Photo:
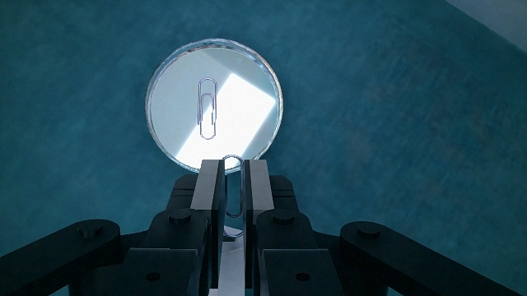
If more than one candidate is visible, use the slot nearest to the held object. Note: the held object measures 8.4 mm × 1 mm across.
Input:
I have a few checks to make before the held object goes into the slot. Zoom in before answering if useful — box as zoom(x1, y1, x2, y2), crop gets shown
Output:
zoom(190, 150, 300, 260)
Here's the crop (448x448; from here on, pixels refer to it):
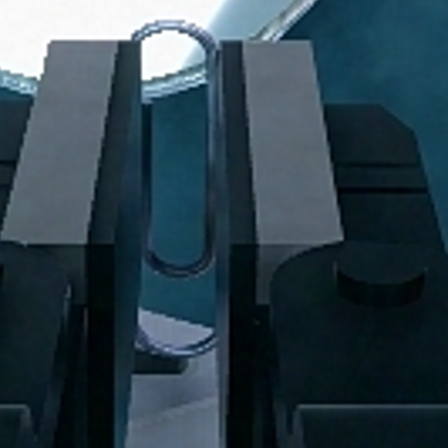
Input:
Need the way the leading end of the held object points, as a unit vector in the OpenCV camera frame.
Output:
[-0.02, 0.94, 0.34]
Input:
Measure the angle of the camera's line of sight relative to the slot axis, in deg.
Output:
61
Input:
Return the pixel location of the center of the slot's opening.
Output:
(114, 361)
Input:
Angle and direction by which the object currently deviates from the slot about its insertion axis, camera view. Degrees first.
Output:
7° clockwise
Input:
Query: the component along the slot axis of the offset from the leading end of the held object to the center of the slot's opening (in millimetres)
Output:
1
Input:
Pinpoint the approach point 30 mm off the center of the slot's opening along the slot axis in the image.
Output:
(114, 8)
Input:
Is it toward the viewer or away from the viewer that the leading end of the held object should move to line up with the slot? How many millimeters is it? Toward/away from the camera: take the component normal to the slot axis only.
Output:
2 mm away
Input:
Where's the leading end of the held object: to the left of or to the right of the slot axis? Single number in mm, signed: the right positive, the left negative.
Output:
5
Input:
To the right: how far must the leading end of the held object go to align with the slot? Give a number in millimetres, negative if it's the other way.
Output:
-5
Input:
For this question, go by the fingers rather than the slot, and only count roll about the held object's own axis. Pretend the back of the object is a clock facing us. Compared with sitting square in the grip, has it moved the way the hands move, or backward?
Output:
It has moved the way the hands move, 6°.
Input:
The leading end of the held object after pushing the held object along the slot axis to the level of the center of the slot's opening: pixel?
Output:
(176, 372)
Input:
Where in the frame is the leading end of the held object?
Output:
(176, 357)
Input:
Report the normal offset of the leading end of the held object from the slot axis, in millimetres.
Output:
5
